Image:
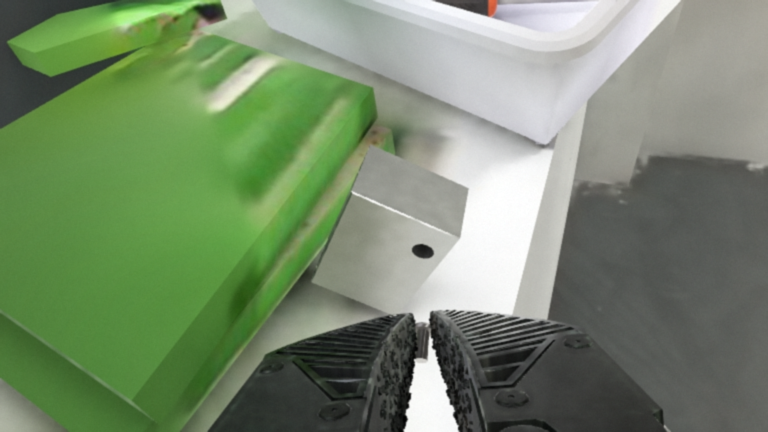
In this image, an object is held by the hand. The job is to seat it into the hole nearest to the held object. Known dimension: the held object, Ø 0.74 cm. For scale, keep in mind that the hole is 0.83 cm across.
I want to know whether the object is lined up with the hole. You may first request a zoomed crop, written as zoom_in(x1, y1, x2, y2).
zoom_in(310, 180, 550, 420)
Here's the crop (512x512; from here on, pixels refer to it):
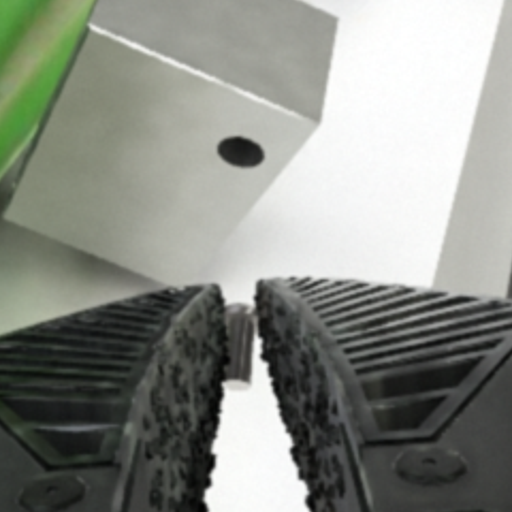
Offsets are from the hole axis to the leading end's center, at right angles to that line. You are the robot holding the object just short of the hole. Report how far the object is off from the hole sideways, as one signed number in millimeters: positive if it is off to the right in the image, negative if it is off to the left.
+5.5 mm
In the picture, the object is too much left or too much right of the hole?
Too much right
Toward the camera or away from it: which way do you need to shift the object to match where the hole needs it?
Away
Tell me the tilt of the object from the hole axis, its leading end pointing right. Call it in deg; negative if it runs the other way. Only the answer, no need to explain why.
-7
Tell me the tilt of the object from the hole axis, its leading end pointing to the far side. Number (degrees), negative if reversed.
-4
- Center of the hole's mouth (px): (240, 152)
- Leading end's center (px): (242, 311)
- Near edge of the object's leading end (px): (245, 299)
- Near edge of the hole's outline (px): (243, 137)
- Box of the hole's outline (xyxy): [217, 136, 264, 167]
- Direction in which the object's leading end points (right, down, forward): [0.11, -0.78, 0.62]
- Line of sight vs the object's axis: 64°
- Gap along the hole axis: 35.1 mm
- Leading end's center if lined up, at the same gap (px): (198, 331)
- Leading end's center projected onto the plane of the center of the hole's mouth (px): (280, 126)
